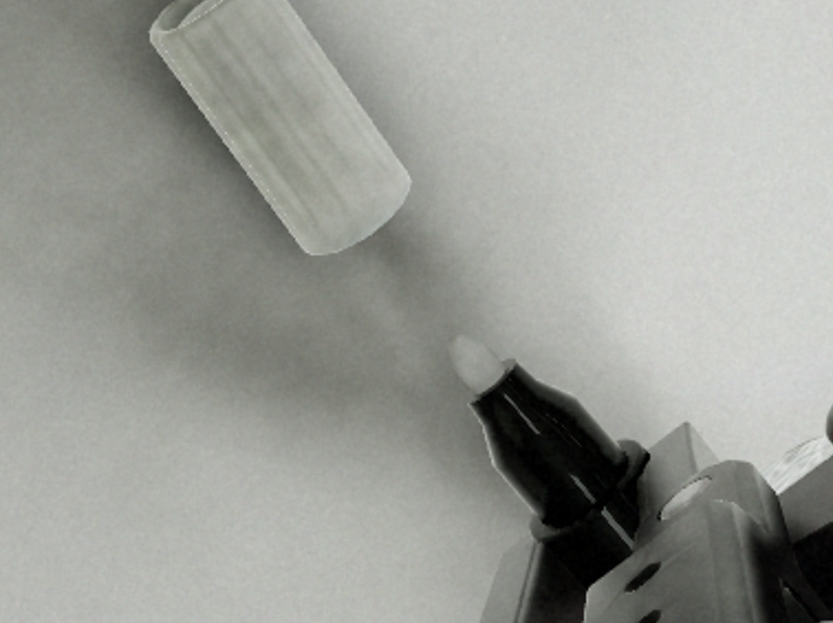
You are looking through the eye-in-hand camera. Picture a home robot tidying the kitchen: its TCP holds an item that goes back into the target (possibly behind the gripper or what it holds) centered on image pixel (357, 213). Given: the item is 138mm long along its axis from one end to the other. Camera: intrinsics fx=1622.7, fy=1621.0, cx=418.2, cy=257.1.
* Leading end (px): (452, 336)
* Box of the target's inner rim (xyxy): [309, 176, 405, 251]
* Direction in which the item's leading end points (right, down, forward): [-0.64, -0.74, -0.18]
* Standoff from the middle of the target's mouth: 12.8 mm
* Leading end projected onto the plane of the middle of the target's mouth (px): (385, 242)
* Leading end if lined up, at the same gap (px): (421, 303)
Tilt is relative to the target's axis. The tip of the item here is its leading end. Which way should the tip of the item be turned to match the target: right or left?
Right
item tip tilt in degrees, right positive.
-5
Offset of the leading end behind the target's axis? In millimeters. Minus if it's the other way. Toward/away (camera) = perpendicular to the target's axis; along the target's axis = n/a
-9.9
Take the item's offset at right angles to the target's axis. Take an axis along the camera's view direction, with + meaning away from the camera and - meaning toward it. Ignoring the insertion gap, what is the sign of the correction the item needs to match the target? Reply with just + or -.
+
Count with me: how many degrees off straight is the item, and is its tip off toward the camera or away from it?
15 degrees, away from the camera.
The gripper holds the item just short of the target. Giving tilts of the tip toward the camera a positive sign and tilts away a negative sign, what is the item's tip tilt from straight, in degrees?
-15°
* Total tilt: 16°
